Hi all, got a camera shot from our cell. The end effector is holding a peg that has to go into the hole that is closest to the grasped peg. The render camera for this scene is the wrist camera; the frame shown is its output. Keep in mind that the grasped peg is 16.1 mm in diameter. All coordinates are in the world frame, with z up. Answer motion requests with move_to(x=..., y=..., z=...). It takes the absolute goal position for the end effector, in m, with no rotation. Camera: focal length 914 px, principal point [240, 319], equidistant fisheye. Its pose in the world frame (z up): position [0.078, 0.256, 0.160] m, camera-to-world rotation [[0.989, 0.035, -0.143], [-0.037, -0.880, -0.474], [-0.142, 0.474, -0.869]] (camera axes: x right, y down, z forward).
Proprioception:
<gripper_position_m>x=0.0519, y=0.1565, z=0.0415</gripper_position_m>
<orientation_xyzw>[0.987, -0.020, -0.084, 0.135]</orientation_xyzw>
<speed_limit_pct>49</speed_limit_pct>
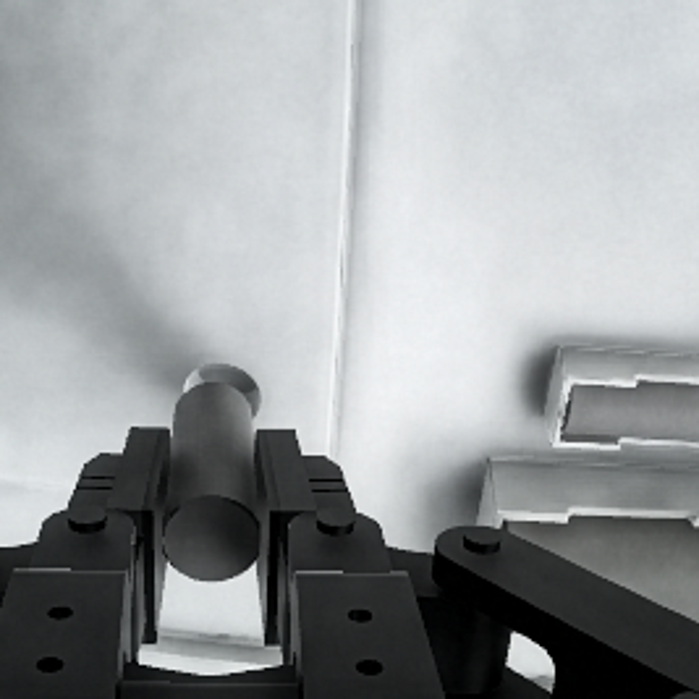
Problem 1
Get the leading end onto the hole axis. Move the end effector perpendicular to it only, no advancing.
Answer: move_to(x=0.0517, y=0.1537, z=0.0415)
